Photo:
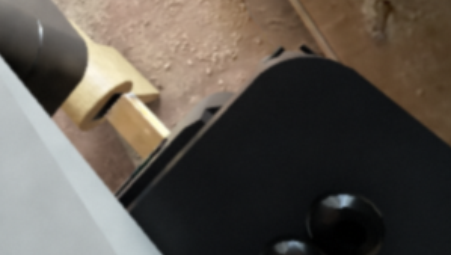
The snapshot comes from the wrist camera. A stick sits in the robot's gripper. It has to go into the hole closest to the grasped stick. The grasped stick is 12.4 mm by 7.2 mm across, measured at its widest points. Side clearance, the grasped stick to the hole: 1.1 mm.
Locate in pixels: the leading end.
[117, 103]
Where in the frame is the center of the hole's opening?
[107, 106]
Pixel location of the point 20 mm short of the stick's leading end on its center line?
[154, 142]
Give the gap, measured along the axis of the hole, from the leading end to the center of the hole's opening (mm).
4.6 mm
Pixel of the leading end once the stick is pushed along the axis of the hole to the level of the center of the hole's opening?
[109, 94]
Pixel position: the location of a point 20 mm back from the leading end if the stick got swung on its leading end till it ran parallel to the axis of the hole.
[154, 142]
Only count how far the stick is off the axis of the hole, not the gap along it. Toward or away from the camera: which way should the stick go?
Away from the camera
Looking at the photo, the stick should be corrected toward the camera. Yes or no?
No
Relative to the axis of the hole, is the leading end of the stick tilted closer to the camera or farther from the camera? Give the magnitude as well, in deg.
0°
